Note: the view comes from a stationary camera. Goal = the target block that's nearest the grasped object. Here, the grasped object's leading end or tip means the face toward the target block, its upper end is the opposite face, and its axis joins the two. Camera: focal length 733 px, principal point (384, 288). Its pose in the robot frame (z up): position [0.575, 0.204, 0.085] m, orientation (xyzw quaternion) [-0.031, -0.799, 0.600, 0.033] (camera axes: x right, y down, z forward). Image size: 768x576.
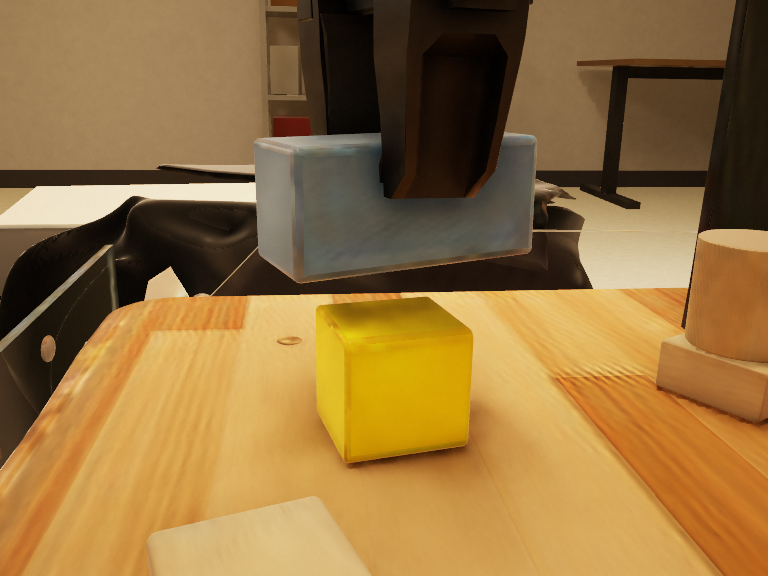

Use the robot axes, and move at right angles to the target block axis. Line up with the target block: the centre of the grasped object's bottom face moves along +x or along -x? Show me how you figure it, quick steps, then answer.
Move right ≈ -0.8 mm, along [-0.99, 0.11, 0.00]
Move to the far side ≈ -8.5 mm, along [-0.11, -0.99, 0.00]
x: -0.8 × -0.99 + -8.5 × -0.11 = 1.7 mm
Answer: +x
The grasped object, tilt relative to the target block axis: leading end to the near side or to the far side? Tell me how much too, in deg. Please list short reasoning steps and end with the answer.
Leading end at (395, 255)
10 mm back along its center line: (395, 214)
If it were straight, that would be at (396, 214)
The difference has a component of 0.0 px to the far side
At about 0.77 px/mm, that's 0.0 / 0.77 = 0.0 mm
Its upper end leans asin(0.0 / 10) = 0° that way
Answer: 0°
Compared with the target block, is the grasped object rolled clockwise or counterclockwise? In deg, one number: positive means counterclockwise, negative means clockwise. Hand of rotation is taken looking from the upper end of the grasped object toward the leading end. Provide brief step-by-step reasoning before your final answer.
Across its leading end, its midline runs from (275, 270) to (499, 242)
Matched to the target block, that would run from (271, 266) to (508, 246)
So it's rolled about 8° counterclockwise
Answer: 8
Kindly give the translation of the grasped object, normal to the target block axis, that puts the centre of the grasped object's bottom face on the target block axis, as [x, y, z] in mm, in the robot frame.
[1.7, 8.4, 0.0]
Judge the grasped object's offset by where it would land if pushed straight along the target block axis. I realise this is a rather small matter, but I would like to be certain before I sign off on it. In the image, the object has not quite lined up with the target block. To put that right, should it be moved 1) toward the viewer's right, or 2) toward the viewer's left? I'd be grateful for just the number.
2
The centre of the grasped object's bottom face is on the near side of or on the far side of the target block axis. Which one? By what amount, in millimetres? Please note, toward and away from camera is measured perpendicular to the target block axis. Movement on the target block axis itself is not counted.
8.5 mm to the far side
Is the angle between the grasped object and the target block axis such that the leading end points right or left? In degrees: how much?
1° right
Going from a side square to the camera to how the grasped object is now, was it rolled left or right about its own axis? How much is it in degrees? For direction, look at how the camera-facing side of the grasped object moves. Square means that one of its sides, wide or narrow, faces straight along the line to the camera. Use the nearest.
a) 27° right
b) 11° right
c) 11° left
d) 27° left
a
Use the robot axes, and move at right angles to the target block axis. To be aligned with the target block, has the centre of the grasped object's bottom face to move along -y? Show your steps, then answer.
Move right ≈ -0.8 mm, along [-0.99, 0.11, 0.00]
Move to the far side ≈ -8.5 mm, along [-0.11, -0.99, 0.00]
y: -0.8 × 0.11 + -8.5 × -0.99 = 8.3 mm
Answer: no
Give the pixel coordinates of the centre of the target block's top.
(391, 315)
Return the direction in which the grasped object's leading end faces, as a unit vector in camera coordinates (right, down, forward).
[0.01, 0.96, 0.28]
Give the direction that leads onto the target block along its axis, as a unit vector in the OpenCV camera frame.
[-0.02, 0.96, 0.28]
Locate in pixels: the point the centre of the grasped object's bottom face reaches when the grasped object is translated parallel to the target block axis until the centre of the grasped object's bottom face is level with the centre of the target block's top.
(394, 305)
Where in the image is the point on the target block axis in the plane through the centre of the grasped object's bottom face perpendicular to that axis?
(392, 264)
